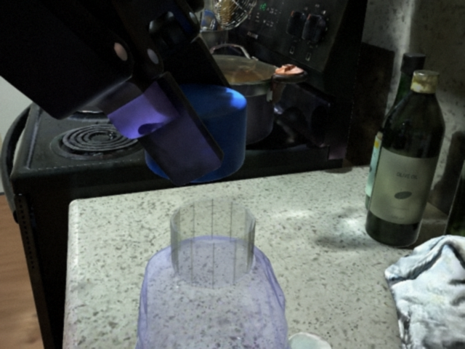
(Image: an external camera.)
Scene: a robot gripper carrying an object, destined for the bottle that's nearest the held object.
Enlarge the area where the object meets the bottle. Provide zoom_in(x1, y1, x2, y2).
zoom_in(100, 50, 320, 270)
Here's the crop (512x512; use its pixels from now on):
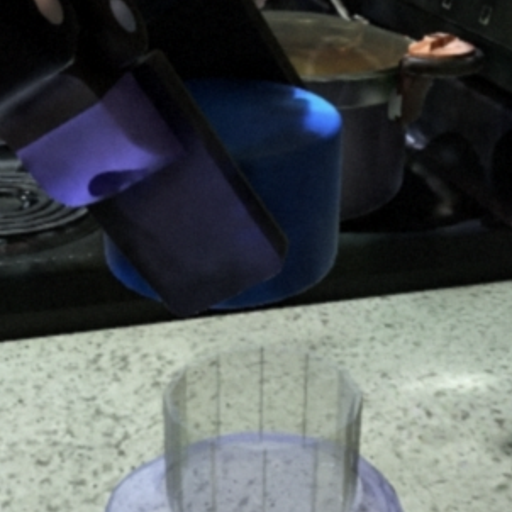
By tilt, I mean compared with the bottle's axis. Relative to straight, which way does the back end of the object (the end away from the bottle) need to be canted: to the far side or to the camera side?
Far side
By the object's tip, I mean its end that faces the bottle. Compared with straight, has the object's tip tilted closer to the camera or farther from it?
Farther from the camera.
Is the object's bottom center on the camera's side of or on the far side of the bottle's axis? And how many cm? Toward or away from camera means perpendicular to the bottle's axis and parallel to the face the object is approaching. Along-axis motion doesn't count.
1.26 cm to the far side
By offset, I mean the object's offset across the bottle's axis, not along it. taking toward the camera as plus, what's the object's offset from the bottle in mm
-12.6 mm
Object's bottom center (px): (222, 253)
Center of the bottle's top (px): (263, 393)
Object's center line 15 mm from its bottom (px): (221, 178)
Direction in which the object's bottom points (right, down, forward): [-0.03, 0.87, 0.50]
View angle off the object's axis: 62°
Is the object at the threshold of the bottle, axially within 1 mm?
No
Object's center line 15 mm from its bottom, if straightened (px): (221, 175)
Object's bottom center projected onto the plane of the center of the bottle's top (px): (222, 358)
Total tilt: 4°
